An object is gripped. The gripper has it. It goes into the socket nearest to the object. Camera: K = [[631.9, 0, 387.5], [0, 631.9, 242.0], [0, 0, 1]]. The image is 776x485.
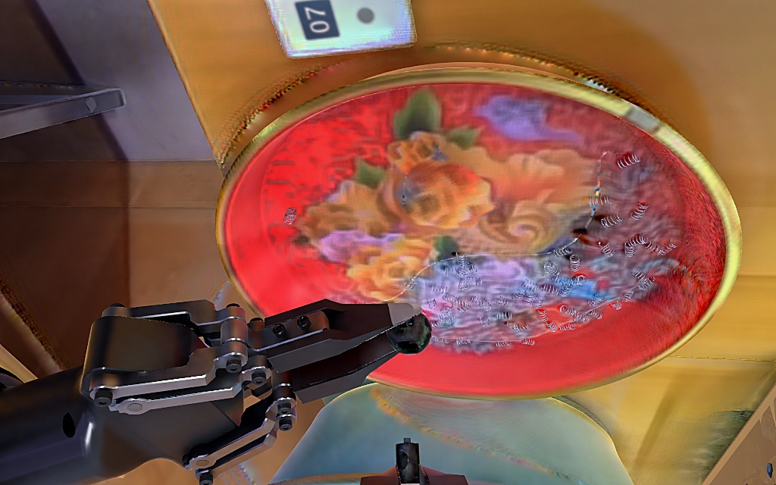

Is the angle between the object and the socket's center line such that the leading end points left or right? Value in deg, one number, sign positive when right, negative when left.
-9
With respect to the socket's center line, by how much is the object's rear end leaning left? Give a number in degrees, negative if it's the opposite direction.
-9
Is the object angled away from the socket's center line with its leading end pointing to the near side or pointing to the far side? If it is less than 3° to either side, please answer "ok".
Near side
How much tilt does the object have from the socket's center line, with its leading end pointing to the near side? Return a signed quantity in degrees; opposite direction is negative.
14
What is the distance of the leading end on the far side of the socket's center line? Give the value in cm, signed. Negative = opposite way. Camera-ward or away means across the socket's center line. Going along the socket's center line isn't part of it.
-0.2
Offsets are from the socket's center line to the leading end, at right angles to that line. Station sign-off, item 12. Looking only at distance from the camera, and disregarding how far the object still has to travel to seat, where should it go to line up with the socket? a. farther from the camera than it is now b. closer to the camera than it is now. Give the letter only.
a
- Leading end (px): (406, 438)
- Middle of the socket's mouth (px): (407, 347)
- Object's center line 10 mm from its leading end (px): (408, 468)
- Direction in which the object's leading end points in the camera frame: [-0.03, -0.90, 0.43]
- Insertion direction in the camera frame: [0.12, -0.76, 0.63]
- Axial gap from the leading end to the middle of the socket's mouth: 3.8 cm
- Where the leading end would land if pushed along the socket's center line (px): (417, 345)
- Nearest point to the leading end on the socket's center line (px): (396, 439)
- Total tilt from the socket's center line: 17°
